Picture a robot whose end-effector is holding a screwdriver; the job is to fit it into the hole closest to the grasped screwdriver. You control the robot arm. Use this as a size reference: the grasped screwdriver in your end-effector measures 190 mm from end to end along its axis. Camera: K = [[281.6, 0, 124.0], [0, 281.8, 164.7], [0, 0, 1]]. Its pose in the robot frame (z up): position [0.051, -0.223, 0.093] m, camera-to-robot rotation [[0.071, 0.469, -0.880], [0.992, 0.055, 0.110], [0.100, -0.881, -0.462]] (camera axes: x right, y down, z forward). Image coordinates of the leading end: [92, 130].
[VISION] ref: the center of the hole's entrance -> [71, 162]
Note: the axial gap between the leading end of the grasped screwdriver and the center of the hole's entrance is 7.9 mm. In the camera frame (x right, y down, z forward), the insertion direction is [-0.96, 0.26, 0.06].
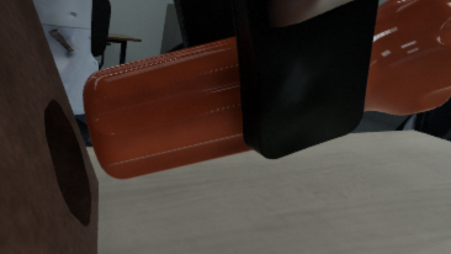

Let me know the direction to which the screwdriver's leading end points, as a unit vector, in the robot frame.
[0.01, -0.95, -0.31]

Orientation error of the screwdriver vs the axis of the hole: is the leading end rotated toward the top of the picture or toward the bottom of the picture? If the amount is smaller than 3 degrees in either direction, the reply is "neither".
neither

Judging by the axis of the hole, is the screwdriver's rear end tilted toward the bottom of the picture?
yes

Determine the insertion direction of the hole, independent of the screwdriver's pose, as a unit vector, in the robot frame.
[0.00, -0.94, -0.35]

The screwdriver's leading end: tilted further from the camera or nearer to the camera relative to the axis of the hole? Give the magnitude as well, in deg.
1 degree nearer

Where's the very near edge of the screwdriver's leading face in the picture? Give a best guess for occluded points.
[85, 130]

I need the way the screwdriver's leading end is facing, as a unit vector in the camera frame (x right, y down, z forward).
[-0.97, 0.23, 0.03]

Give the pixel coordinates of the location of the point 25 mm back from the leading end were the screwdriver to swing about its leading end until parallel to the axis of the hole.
[184, 105]

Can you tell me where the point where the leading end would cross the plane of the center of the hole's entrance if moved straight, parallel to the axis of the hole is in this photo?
[64, 138]
